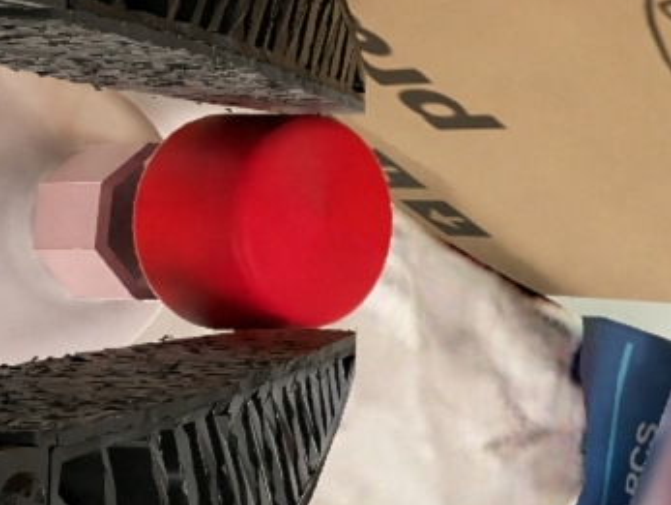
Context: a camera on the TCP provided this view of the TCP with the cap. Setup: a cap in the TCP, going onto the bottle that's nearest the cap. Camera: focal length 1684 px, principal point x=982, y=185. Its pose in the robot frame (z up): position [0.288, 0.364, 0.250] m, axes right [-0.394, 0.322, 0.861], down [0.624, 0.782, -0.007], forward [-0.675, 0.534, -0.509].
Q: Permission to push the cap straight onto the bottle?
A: No. Swing the cap's back end 9 degrees nearer to the camera, pivoting on its leading end. Then push it straight on.
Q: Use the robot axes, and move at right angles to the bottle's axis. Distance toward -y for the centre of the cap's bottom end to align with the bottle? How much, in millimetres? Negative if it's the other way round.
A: 0.1
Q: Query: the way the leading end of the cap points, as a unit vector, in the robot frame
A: [0.12, -0.09, -0.99]
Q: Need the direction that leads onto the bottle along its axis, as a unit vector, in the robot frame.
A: [0.00, 0.00, -1.00]
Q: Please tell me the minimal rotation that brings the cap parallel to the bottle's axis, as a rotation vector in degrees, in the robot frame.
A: [5, 7, 0]
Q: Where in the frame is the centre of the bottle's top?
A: x=172, y=221
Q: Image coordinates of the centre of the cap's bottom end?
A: x=215, y=221
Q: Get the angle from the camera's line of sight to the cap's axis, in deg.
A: 44
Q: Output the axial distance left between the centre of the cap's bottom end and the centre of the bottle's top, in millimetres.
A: 7.3
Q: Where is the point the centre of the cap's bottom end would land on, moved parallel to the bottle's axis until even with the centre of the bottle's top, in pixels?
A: x=175, y=221
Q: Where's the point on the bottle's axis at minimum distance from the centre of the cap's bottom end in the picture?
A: x=213, y=222
